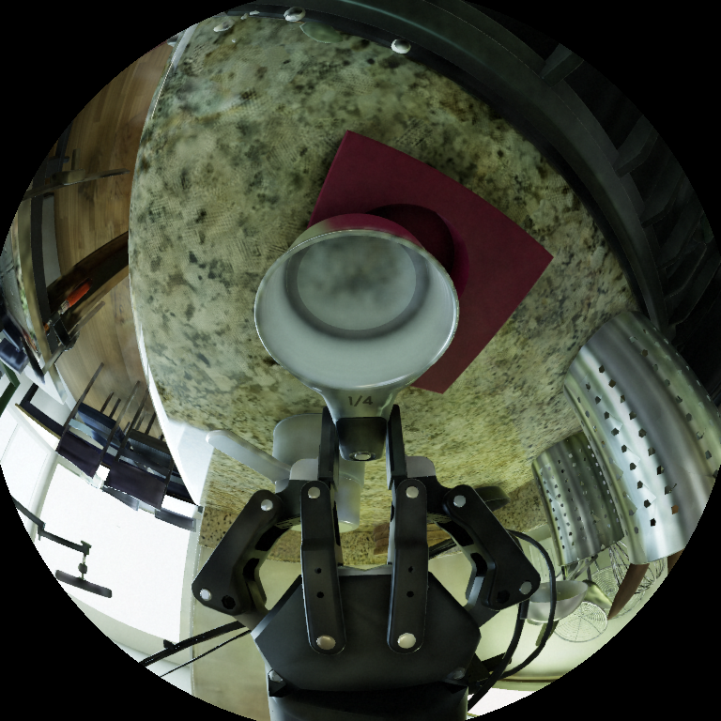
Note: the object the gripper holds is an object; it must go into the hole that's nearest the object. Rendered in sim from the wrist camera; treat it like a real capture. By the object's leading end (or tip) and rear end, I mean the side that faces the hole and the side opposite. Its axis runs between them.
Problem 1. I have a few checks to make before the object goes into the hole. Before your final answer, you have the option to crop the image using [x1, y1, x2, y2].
[190, 110, 530, 450]
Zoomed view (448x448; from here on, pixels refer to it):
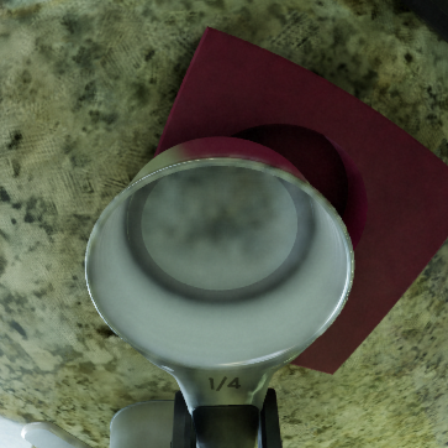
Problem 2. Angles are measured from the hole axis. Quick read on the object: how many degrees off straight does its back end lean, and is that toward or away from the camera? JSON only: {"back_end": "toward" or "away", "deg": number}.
{"back_end": "away", "deg": 4}
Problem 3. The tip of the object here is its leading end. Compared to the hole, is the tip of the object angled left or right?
Right.
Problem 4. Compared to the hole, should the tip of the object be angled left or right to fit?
Left.
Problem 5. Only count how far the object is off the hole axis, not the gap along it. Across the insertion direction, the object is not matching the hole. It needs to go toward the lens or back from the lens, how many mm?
Back from the lens, 4.4 mm.
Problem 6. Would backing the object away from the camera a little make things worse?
No
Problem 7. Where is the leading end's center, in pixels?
(219, 229)
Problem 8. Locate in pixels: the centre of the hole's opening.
(277, 218)
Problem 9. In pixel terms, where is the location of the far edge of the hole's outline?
(289, 292)
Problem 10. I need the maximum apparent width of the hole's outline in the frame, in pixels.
188 px
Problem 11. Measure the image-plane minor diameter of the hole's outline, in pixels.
169 px
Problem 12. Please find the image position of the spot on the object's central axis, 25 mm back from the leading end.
(219, 289)
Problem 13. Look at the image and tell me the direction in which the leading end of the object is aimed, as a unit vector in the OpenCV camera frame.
[-0.02, -0.74, 0.67]
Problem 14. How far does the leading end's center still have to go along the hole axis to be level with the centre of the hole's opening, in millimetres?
8.0 mm
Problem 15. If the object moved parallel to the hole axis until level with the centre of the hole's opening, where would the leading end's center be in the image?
(218, 217)
